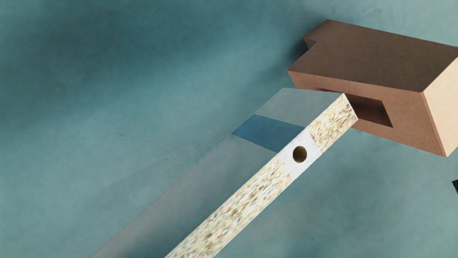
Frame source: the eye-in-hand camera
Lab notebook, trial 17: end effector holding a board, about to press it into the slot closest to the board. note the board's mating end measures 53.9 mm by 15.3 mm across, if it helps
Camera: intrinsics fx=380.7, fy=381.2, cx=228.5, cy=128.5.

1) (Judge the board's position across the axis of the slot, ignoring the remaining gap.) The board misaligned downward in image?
No
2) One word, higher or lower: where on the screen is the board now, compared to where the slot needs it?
higher
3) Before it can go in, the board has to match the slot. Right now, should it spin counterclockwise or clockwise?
clockwise
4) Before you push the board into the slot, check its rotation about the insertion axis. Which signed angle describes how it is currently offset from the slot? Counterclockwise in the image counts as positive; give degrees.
+7°
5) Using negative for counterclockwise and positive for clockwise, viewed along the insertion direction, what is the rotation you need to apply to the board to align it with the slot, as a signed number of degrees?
+7°
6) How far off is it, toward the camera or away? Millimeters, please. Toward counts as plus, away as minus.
+9 mm
